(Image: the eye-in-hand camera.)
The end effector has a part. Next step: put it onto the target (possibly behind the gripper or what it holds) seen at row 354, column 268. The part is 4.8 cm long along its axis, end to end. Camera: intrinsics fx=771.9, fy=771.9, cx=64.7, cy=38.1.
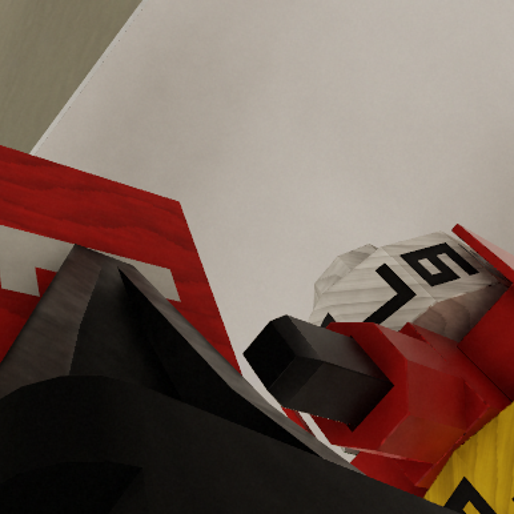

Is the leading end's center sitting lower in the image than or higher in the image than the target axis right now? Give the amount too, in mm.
0 mm
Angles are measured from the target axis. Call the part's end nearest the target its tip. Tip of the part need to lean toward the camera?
No
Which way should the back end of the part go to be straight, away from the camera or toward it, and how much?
Toward the camera, 6.5 degrees.
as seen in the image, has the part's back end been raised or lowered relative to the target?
it's been lowered.
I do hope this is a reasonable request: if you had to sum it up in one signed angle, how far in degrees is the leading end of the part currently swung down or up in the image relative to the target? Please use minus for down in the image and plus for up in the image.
+3.4°
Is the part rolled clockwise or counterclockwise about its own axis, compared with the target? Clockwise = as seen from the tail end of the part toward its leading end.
clockwise
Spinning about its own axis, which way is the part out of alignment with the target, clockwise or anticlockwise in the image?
It's out clockwise.
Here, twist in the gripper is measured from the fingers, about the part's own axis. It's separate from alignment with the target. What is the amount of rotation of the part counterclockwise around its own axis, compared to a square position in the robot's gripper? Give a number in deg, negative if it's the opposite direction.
-12.3
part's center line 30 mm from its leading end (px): (30, 293)
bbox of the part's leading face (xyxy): [121, 200, 258, 475]
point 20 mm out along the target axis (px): (198, 332)
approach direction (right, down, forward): [0.75, 0.40, 0.53]
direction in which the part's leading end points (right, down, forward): [0.83, 0.34, 0.45]
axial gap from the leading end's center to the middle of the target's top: 25 mm
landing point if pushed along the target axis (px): (268, 353)
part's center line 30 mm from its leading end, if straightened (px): (45, 285)
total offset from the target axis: 0 mm
